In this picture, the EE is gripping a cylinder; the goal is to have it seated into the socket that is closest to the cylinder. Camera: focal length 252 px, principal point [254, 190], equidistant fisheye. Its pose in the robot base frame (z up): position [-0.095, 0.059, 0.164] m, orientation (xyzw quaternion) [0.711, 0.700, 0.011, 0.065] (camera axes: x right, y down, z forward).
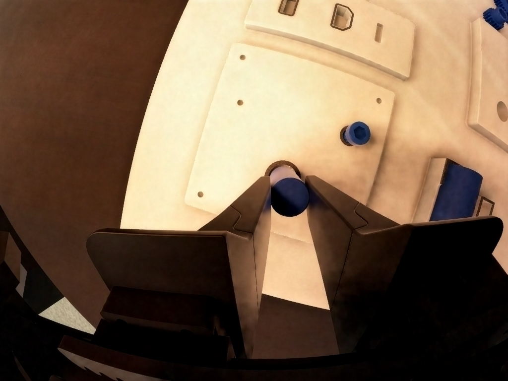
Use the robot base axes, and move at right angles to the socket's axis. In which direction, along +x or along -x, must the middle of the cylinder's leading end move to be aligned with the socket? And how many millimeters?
-x, 0.4 mm
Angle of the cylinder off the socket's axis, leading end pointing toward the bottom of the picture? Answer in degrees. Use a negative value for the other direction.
-4.3
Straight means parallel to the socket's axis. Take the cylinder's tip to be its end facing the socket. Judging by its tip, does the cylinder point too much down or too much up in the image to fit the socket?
up
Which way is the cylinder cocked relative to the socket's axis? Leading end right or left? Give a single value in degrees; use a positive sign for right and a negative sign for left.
-1.2
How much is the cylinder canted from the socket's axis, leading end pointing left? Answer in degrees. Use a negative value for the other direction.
1.2
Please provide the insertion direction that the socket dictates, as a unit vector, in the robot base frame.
[0.00, 0.00, -1.00]
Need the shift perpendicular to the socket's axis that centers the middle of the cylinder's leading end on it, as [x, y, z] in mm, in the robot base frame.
[-0.4, -0.2, 0.0]
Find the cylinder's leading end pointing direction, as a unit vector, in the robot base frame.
[-0.08, -0.02, -1.00]
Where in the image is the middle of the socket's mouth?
[282, 178]
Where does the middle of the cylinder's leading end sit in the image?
[283, 179]
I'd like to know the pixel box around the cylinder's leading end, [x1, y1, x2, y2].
[269, 166, 296, 193]
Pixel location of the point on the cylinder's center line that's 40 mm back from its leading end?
[288, 193]
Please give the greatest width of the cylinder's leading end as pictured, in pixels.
27 px
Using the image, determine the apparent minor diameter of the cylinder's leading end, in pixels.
27 px
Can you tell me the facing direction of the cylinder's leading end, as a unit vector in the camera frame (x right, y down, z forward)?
[0.05, -0.18, 0.98]
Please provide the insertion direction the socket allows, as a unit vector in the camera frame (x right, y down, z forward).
[0.08, -0.11, 0.99]
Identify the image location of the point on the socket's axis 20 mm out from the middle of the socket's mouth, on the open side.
[284, 181]
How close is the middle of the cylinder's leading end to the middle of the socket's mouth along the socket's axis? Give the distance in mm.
Hard to tell from nearly end-on: roughly 0 to 11 mm. A look from the side would help.
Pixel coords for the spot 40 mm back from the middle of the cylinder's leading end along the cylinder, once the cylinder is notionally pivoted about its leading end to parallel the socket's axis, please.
[286, 186]
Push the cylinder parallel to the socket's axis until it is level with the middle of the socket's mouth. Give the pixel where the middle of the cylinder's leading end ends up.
[282, 179]
